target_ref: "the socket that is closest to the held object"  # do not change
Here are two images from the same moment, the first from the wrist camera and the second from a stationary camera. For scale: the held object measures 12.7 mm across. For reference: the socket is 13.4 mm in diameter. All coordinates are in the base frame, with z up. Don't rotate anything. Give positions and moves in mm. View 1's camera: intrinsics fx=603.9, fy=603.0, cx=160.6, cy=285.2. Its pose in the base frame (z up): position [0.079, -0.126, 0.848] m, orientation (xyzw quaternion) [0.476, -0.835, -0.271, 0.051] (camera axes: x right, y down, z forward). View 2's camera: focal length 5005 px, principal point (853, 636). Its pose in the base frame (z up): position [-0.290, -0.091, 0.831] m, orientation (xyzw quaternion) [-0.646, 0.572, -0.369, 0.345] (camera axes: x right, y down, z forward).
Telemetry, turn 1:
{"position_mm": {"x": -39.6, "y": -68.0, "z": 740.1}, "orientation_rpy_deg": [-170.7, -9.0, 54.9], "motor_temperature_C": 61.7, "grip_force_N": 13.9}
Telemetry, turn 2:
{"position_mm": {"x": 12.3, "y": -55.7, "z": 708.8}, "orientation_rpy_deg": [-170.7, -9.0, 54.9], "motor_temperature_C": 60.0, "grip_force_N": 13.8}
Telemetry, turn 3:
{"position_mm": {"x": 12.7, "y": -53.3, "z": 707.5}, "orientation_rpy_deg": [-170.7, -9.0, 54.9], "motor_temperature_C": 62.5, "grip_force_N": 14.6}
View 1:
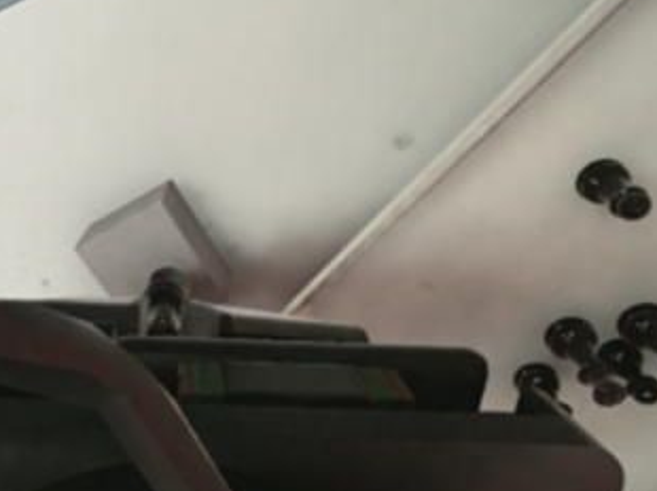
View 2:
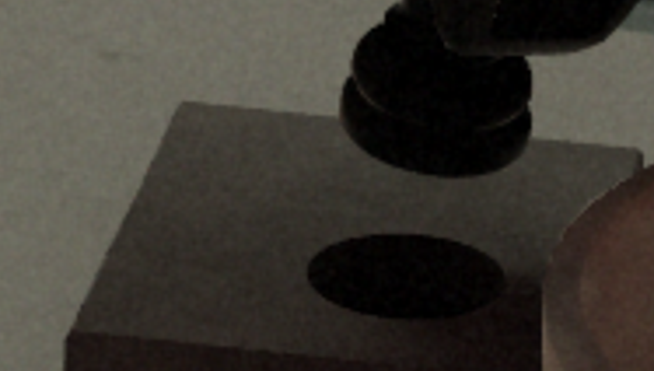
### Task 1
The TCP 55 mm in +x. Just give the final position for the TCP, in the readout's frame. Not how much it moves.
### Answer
{"x": 67.7, "y": -53.3, "z": 707.5}
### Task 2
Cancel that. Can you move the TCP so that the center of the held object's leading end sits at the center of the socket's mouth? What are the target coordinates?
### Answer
{"x": 11.0, "y": -52.2, "z": 697.6}
